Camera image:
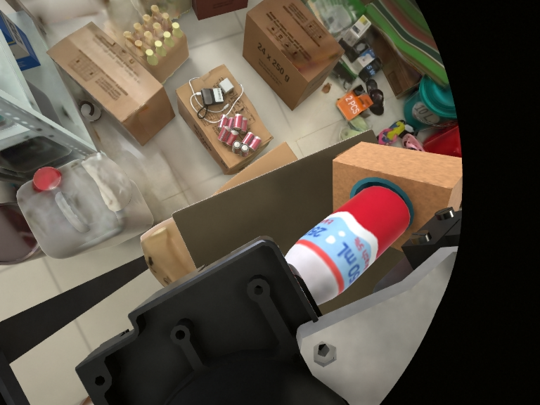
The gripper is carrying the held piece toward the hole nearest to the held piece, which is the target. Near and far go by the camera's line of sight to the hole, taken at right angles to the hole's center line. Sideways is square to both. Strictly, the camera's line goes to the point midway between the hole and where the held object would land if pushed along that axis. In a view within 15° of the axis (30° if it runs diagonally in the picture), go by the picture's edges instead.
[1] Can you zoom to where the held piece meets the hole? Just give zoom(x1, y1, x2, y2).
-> zoom(250, 120, 470, 340)
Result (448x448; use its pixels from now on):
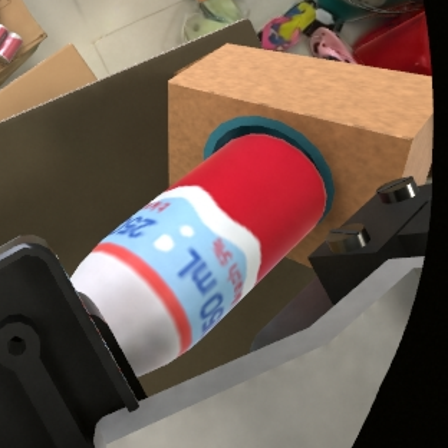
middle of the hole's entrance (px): (262, 176)
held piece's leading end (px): (273, 179)
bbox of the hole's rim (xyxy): [211, 125, 323, 225]
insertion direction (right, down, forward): [0.72, -0.46, 0.52]
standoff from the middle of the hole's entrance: 2.5 mm
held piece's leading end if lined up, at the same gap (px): (259, 179)
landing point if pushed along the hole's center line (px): (276, 176)

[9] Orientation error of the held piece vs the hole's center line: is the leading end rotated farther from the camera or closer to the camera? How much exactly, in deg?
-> 6° closer

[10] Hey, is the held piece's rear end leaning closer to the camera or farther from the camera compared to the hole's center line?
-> farther

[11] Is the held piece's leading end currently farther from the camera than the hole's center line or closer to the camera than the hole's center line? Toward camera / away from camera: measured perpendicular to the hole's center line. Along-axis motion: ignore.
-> closer

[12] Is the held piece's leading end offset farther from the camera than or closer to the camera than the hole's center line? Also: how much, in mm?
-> 4.7 mm closer
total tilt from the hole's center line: 7°
